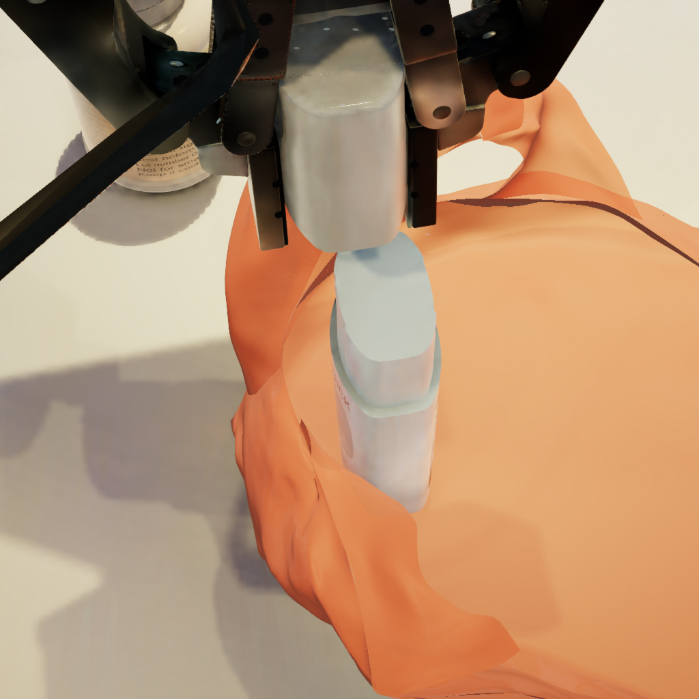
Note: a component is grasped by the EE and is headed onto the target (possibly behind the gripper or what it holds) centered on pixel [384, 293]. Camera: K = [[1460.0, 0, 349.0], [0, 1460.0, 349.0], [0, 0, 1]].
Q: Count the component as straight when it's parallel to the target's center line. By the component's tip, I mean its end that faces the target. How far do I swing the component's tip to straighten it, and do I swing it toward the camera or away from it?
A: 9°, away from the camera
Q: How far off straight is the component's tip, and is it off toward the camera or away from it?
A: 9°, toward the camera
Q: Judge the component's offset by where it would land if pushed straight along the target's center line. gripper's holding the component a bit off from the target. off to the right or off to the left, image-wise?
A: to the left
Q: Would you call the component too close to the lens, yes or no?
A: No
